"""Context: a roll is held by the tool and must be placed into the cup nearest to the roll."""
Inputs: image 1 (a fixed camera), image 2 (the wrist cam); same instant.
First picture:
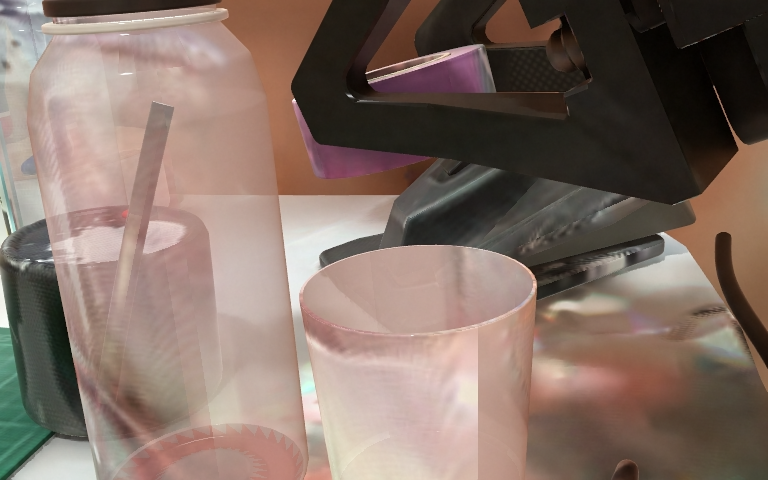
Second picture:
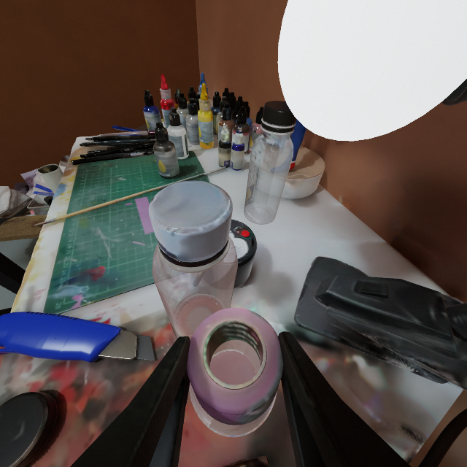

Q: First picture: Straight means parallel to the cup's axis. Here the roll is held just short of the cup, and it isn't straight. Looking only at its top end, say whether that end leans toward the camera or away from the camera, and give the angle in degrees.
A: Away from the camera, 4°

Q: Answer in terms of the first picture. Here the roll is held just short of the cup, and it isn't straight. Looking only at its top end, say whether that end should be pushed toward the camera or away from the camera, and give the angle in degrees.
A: Toward the camera, 4°

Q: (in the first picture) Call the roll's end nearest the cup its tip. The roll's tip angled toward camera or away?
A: toward

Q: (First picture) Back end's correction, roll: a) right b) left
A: a

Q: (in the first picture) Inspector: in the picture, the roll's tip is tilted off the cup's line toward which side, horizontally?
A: Right

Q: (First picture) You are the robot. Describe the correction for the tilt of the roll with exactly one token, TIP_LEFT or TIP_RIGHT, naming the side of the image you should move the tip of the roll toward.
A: TIP_LEFT

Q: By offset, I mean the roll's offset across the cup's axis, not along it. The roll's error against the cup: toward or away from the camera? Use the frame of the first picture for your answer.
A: Toward
